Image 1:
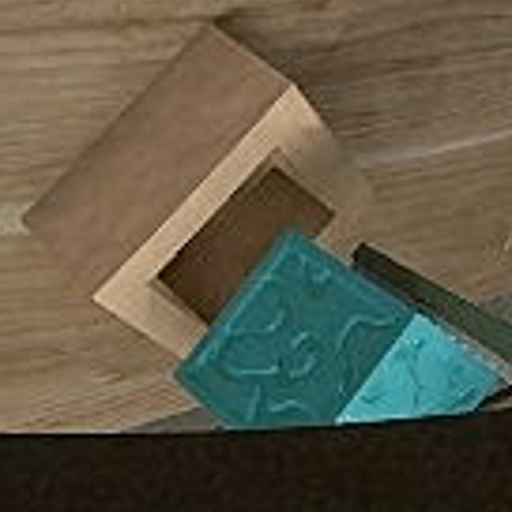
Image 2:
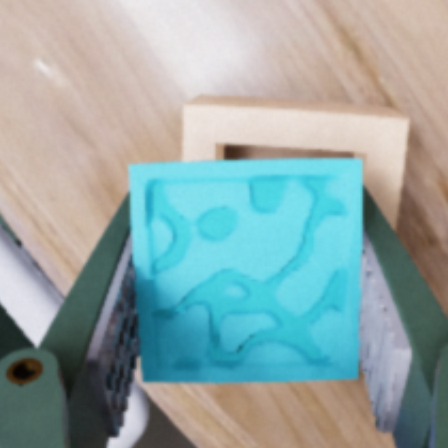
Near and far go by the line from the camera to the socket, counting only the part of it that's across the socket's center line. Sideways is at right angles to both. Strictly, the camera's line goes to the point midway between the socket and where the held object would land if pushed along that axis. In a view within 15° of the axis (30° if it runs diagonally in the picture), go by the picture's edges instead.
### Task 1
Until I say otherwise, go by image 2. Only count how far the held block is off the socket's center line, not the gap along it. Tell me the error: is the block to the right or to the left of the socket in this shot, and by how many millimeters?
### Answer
To the left, 12.2 millimeters
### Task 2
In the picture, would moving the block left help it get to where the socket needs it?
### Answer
No
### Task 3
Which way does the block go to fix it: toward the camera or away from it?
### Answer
Away from the camera, 1.3 mm.
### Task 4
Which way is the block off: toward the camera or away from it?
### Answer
Toward the camera, 1.3 mm.
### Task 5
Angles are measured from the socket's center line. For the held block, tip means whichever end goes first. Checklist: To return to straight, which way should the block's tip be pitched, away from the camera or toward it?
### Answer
The tip should be pitched 12° toward the camera.
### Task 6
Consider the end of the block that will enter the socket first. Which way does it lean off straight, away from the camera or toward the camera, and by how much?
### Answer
Away from the camera, 12°
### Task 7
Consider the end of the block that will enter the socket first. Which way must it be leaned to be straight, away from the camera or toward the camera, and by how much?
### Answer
Toward the camera, 12°
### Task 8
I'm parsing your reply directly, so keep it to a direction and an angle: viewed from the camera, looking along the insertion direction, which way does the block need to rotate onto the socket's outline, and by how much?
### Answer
clockwise 4°
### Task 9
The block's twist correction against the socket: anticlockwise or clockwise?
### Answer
The twist correction is clockwise.
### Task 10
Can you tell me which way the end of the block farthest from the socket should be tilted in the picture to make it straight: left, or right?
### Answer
Left
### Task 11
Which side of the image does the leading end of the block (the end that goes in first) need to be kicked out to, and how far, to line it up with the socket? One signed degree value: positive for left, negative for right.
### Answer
-3°
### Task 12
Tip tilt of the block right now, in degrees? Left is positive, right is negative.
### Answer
+3°
